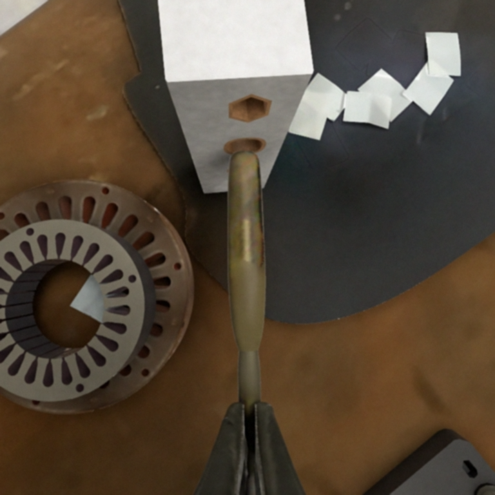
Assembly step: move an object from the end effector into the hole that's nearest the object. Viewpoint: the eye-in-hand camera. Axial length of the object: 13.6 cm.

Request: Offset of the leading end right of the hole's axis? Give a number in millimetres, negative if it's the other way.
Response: -1
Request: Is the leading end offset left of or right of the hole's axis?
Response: left
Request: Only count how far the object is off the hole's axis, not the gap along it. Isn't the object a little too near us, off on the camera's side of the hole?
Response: Yes
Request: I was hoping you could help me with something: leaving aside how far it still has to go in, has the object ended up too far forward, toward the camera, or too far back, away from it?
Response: forward
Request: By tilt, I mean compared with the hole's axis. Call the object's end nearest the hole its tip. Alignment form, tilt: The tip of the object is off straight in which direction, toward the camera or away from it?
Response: The tip is off straight by 5.1° away from the camera.
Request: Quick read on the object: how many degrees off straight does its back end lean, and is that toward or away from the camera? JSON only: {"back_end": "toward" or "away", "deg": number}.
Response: {"back_end": "toward", "deg": 5.1}
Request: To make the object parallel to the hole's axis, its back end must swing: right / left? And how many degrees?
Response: 4.9° right
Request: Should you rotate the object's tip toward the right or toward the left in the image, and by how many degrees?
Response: Toward the left, 4.9°
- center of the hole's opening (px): (244,146)
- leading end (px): (243,155)
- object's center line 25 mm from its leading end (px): (245,217)
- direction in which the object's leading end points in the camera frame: [-0.02, -0.99, 0.16]
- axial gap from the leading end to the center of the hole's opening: 4 mm
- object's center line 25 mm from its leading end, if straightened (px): (251,218)
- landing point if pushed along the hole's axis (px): (242,145)
